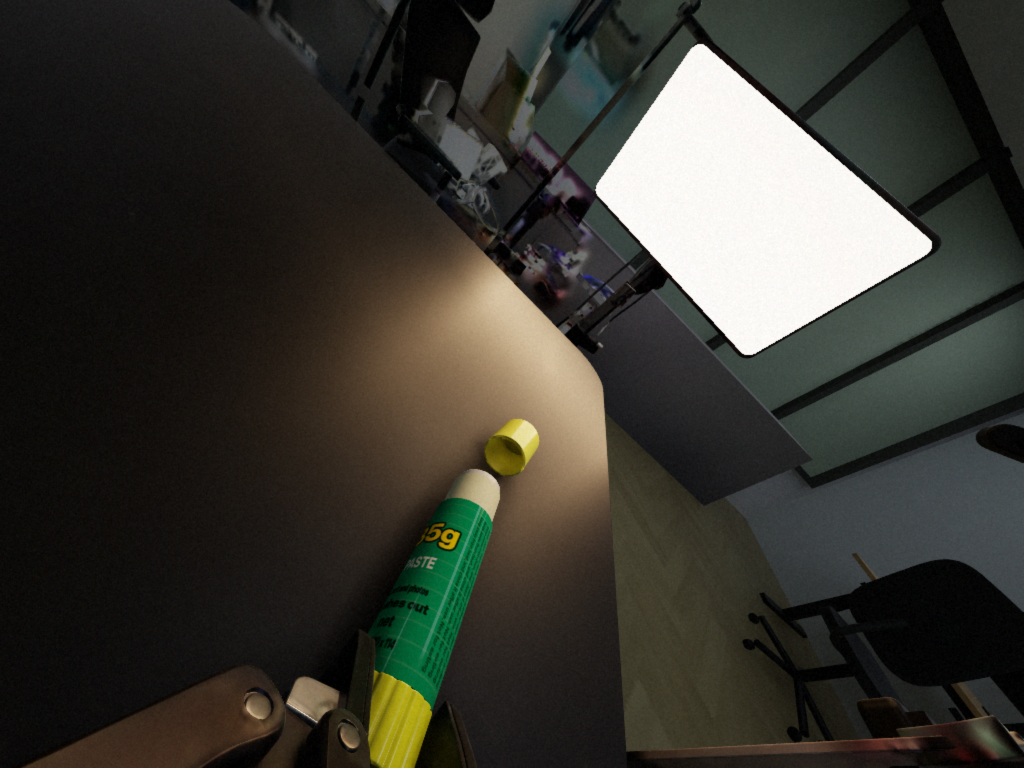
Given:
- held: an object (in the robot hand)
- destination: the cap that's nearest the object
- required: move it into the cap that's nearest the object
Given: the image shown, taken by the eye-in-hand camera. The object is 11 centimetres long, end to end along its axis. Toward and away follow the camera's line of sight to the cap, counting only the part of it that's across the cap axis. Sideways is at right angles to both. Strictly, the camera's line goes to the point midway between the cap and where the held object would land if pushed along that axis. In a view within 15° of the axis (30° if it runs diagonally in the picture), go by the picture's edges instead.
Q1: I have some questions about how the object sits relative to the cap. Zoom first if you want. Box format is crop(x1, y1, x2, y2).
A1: crop(260, 390, 560, 690)
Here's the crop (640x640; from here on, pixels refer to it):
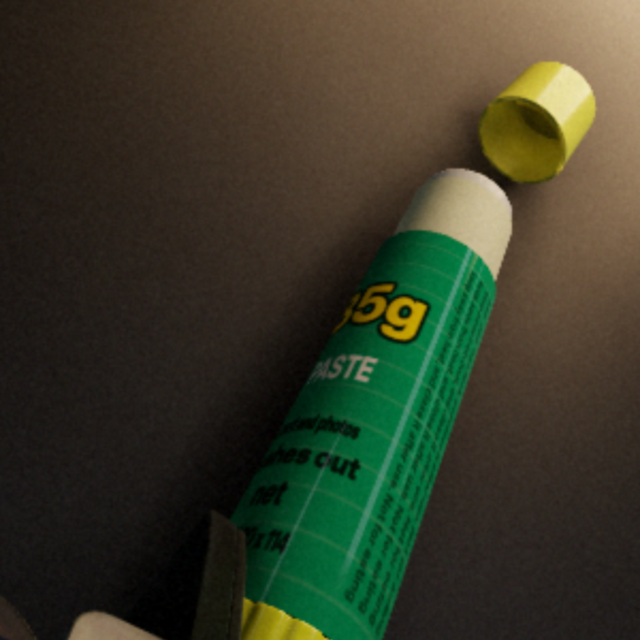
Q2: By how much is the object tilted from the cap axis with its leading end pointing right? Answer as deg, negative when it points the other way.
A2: -13
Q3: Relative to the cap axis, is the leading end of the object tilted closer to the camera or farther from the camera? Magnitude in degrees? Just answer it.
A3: Closer, 1 degree
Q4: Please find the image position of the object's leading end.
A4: (467, 204)
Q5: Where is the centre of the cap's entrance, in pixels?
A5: (520, 141)
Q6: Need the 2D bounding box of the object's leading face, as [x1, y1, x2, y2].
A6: [423, 167, 512, 239]
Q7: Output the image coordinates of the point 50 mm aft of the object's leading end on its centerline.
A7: (391, 377)
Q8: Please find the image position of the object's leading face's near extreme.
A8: (490, 177)
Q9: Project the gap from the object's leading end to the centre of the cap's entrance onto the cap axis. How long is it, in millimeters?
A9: 34.9 mm
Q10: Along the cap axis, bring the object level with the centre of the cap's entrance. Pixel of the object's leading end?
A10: (520, 142)
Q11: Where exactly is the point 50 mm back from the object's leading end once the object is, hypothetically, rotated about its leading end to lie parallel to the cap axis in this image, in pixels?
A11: (350, 341)
